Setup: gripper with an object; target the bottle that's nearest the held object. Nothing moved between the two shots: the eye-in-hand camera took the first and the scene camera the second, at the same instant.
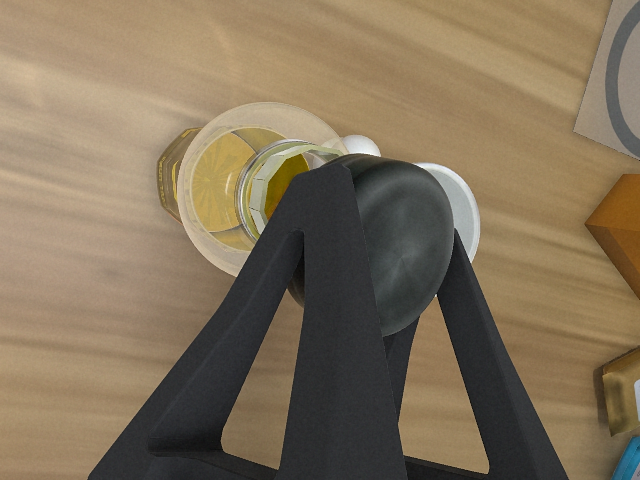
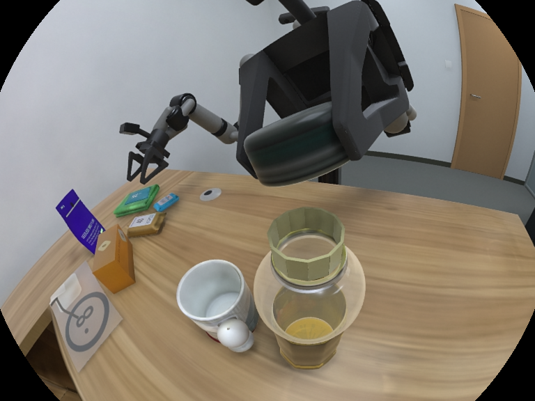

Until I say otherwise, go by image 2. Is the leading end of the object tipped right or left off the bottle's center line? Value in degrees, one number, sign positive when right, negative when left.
16
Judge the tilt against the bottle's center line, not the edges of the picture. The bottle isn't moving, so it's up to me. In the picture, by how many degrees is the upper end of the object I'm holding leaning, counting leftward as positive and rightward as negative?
16°
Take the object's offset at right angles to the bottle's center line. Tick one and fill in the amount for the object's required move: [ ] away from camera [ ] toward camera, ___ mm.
Toward camera, 6 mm
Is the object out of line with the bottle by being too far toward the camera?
No
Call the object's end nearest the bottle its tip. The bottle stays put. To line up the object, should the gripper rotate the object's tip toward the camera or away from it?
Rotate the tip 9° away from the camera.
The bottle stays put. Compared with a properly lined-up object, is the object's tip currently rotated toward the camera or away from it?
The tip is rotated 9° toward the camera.
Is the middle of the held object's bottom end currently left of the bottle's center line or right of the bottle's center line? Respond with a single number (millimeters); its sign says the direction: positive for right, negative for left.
3
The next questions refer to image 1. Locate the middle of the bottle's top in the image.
(316,203)
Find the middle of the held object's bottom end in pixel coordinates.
(348,237)
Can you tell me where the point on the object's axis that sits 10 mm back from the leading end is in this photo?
(376,247)
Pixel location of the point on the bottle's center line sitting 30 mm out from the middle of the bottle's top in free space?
(357,212)
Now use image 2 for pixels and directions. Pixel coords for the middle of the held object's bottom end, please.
(309,160)
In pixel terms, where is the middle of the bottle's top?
(306,230)
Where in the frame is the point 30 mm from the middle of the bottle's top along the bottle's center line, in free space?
(301,171)
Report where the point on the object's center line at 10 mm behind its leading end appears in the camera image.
(299,136)
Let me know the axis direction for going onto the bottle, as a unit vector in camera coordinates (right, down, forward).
[0.17, 0.81, 0.56]
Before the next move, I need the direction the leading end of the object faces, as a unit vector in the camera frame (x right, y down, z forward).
[0.41, 0.84, 0.36]
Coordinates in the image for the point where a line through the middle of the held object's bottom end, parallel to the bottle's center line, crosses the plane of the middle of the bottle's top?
(313,221)
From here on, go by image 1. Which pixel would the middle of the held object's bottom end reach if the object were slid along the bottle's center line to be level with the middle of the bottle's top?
(306,223)
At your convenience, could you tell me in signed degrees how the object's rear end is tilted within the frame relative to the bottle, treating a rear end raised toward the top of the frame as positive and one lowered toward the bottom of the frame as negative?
-2°
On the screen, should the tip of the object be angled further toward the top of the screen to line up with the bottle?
No
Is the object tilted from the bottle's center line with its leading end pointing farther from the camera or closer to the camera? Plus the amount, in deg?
18° closer
